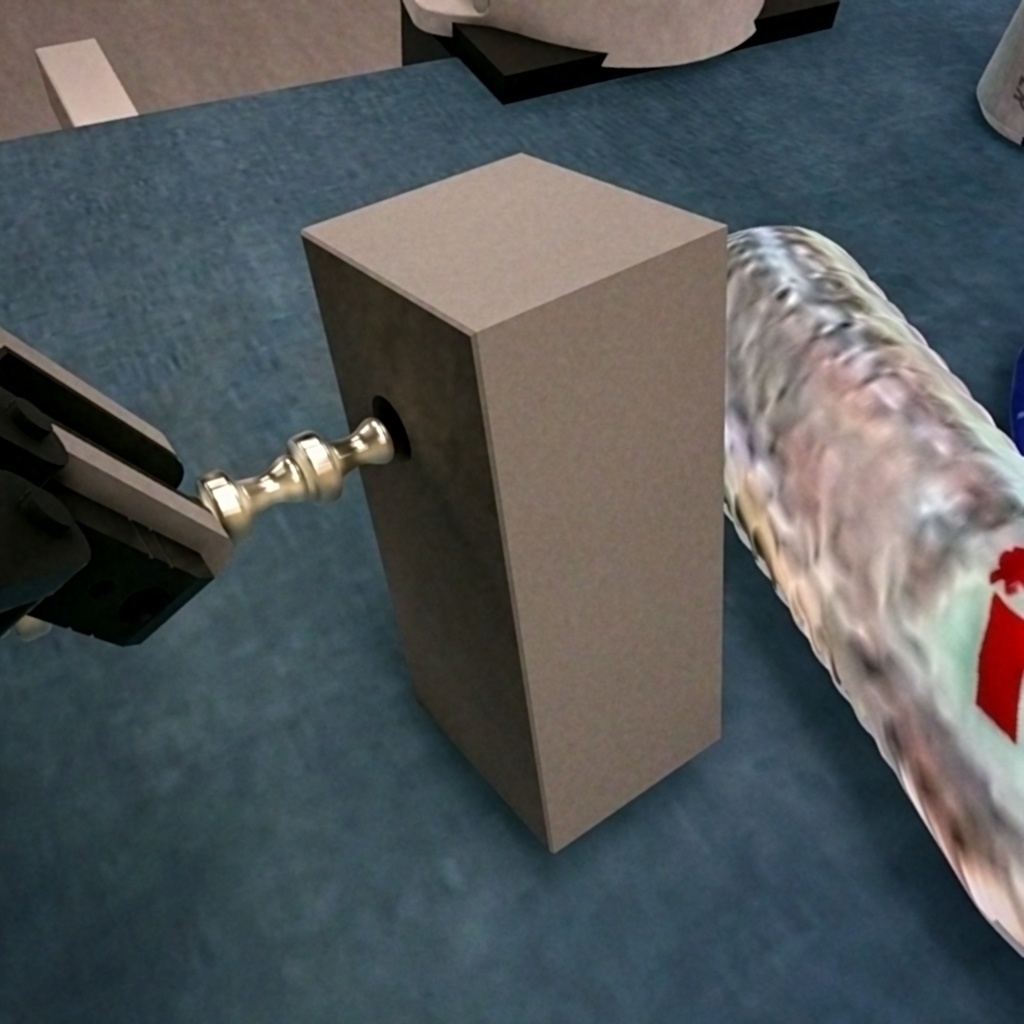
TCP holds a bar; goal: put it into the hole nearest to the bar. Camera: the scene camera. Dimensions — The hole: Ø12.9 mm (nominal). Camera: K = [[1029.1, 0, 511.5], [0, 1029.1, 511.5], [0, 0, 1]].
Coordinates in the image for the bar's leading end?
[386, 436]
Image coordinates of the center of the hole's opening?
[391, 429]
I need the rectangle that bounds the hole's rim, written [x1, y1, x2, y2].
[372, 395, 410, 463]
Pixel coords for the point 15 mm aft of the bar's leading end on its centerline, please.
[306, 472]
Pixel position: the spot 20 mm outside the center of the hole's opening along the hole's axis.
[287, 477]
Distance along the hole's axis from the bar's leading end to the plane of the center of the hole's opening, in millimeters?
3 mm
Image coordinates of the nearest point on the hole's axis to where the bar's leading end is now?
[376, 436]
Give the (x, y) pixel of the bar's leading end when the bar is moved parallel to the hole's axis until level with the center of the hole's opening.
[402, 429]
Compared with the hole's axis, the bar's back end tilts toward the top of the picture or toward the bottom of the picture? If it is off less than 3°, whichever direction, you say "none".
none
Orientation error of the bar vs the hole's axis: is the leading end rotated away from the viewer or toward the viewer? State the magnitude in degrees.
0°
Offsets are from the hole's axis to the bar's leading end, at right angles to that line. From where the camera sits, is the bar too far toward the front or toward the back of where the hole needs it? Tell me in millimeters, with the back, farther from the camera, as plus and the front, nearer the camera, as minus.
-5 mm
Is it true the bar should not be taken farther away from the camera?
No
